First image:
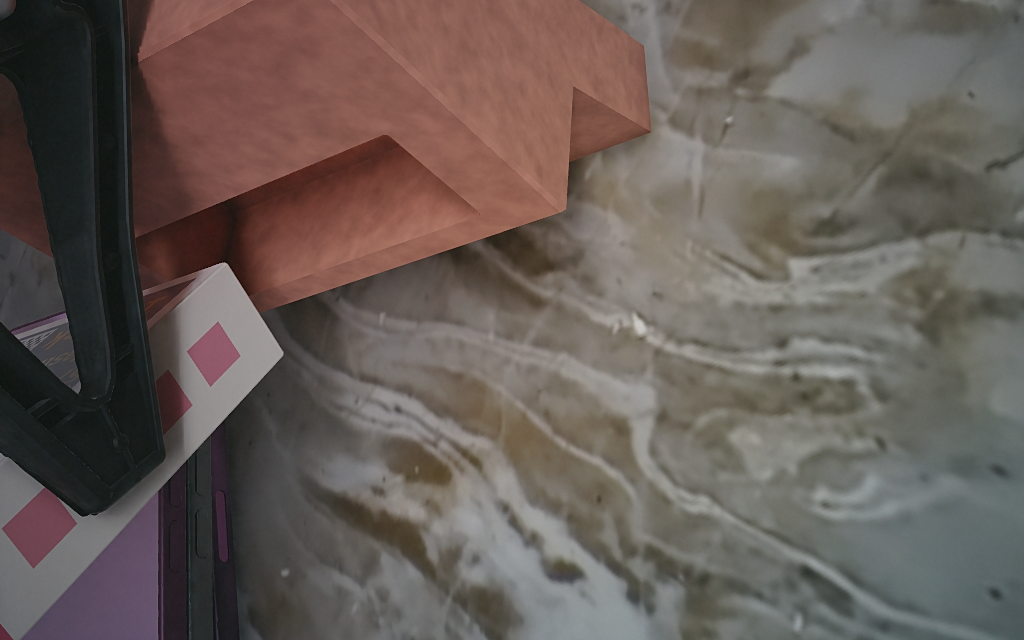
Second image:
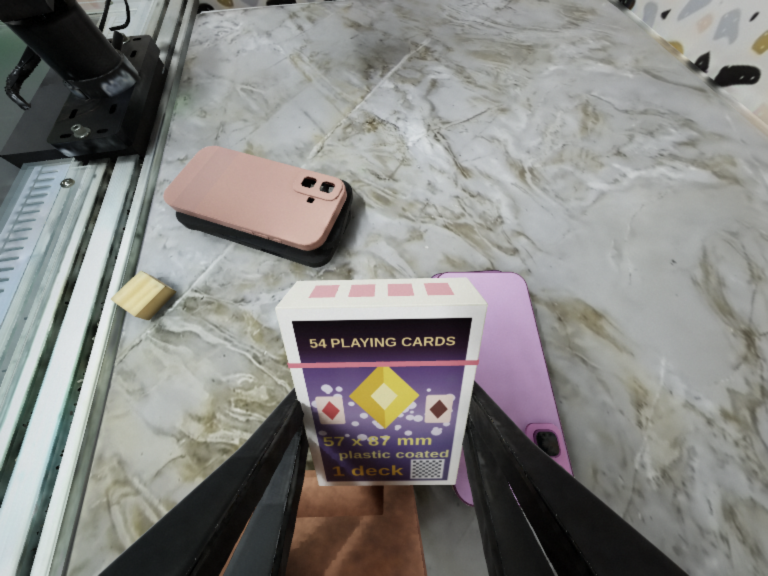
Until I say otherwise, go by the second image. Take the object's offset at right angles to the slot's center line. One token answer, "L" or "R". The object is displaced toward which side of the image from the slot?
R
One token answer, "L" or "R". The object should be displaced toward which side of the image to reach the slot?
L
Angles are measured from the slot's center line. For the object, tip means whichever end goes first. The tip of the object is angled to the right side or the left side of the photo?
It is angled to the right side.
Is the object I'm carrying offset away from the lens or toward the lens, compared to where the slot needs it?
It's offset toward the lens.
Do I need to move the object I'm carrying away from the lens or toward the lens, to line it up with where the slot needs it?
I need to move it away from the lens.
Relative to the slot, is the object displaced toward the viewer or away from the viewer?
Toward the viewer
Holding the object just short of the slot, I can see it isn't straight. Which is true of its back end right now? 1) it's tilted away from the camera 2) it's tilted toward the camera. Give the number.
2
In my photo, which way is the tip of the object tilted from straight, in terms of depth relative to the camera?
Away from the camera
